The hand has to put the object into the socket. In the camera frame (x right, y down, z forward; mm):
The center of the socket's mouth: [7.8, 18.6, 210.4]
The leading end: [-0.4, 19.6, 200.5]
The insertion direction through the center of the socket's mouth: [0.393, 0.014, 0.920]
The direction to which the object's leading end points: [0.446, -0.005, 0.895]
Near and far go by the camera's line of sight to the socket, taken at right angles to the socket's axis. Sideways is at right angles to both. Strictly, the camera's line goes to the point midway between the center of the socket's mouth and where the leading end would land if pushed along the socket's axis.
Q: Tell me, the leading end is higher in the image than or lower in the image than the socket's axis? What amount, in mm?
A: 0 mm
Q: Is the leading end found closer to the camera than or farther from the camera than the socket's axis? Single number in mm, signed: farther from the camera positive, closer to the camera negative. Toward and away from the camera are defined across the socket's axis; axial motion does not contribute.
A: 4
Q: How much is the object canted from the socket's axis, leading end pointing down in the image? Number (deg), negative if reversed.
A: 0
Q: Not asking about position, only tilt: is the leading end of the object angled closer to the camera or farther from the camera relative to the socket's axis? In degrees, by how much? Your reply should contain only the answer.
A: Closer, 4°
